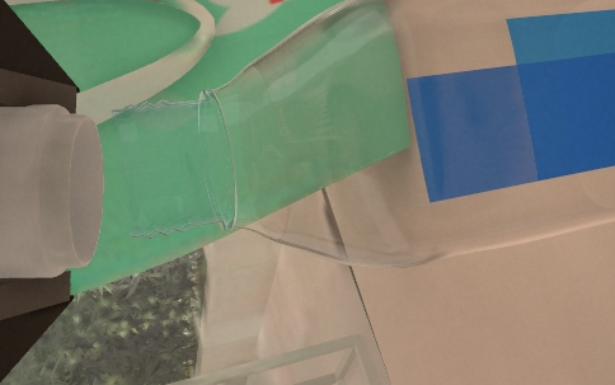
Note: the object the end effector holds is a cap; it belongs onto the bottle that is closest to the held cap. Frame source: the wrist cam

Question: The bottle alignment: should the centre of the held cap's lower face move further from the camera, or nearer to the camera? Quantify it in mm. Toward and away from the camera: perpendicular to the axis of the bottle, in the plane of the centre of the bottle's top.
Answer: Can't tell exactly from this view: probably between 7.0 mm nearer and 8.0 mm further. A closer look or another angle would help.

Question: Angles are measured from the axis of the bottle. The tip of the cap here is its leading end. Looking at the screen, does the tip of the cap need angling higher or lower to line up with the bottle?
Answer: Higher

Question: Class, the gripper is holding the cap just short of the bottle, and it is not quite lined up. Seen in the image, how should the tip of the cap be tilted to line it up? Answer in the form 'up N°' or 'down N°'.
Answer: up 9°

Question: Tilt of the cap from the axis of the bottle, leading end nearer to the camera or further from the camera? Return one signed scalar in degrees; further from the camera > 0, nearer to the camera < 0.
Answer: -13

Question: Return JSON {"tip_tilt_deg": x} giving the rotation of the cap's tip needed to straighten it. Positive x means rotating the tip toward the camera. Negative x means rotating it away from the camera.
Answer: {"tip_tilt_deg": -13}

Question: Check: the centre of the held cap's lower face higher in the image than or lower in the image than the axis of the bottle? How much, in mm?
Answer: 2.0 mm lower

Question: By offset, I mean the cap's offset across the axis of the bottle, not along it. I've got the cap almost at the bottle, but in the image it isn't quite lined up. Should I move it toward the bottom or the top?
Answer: top
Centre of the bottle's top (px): x=133, y=172
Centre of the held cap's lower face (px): x=87, y=190
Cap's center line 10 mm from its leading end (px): x=31, y=190
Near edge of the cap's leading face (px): x=67, y=190
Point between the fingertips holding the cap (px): x=10, y=192
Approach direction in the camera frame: [0.90, -0.14, 0.41]
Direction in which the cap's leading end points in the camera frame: [0.98, 0.00, 0.18]
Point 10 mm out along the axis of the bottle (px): x=77, y=180
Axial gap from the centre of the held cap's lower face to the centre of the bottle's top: 8.6 mm
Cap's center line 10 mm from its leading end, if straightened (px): x=29, y=199
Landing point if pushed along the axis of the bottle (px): x=134, y=182
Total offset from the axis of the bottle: 2.0 mm
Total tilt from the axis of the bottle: 16°
